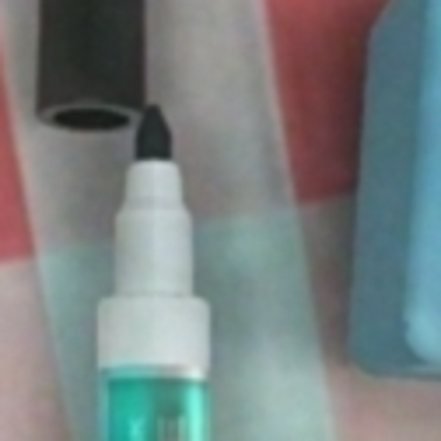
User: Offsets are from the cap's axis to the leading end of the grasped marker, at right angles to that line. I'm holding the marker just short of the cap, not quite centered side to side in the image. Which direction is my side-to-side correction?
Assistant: Leftward.

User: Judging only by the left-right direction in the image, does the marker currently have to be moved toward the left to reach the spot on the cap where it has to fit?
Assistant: Yes

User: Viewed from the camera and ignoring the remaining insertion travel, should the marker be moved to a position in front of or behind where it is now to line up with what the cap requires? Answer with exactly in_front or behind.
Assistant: behind

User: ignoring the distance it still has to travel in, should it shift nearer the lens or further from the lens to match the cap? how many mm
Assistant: further from the lens, 10.0 mm

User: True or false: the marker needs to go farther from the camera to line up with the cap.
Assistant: True
